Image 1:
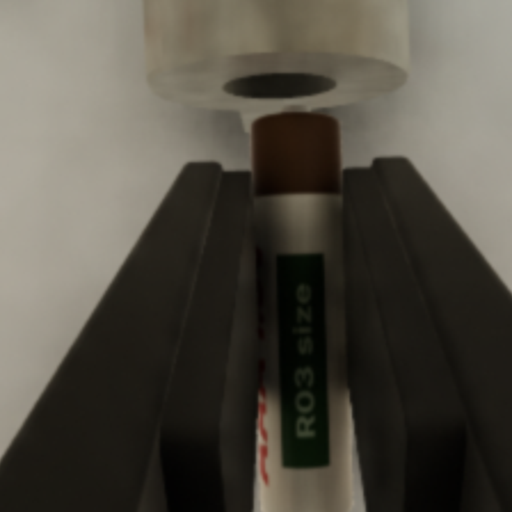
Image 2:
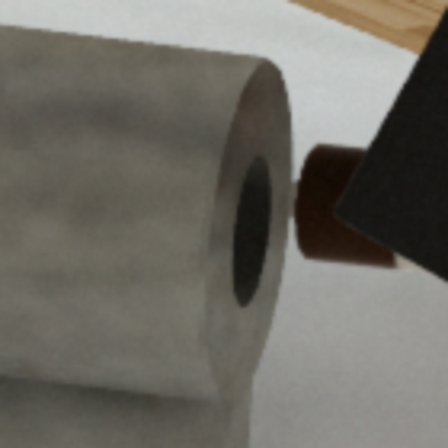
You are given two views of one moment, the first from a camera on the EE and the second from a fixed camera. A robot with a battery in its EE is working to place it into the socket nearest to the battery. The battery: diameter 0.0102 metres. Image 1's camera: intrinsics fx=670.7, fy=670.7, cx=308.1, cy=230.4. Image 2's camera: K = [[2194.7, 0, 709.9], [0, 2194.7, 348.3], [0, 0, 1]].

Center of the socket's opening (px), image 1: (279, 87)
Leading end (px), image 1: (295, 108)
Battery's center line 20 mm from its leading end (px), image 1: (300, 287)
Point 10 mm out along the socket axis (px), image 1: (283, 173)
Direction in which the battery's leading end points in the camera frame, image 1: [-0.03, -1.00, 0.03]
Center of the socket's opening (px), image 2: (252, 231)
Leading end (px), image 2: (292, 199)
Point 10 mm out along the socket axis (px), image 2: (366, 245)
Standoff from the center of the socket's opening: 3.1 mm
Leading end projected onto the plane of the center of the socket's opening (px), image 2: (257, 194)
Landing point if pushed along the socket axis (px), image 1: (293, 80)
